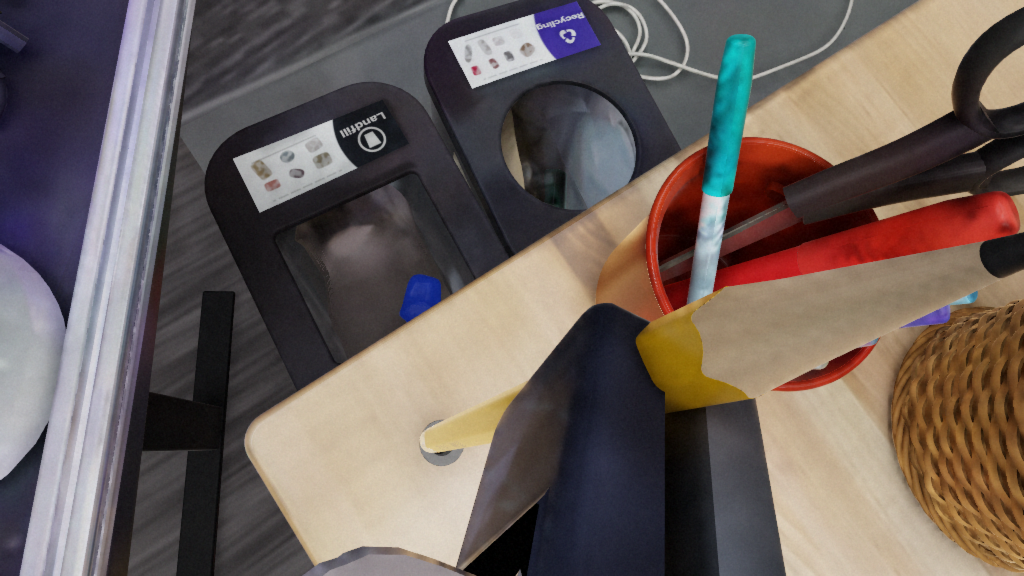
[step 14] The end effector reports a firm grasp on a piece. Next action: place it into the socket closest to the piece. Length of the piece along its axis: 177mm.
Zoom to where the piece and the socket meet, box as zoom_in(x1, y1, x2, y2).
zoom_in(390, 390, 490, 490)
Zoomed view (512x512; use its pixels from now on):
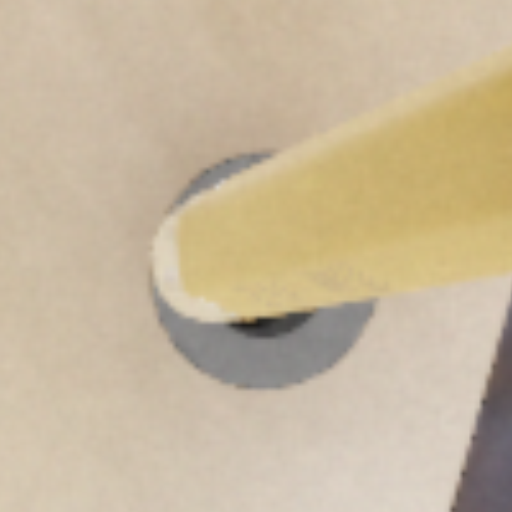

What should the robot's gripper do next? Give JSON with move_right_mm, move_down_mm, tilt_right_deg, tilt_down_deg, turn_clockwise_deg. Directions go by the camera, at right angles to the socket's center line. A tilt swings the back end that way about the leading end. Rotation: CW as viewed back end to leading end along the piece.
{"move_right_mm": 4.6, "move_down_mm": 1.0, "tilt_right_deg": -6, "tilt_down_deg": 3, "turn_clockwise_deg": 0}
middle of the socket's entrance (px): x=267, y=269
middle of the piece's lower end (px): x=213, y=257
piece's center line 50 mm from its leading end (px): x=364, y=208
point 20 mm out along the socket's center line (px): x=279, y=271
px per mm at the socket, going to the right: 14.1
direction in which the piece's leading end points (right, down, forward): [-0.26, 0.28, 0.92]

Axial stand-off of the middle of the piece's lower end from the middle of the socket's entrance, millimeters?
Unclear from nearly end-on: probably 28 to 52 mm. A look from the side would help.
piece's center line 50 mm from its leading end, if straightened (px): x=240, y=261
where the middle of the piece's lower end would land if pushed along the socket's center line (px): x=202, y=255
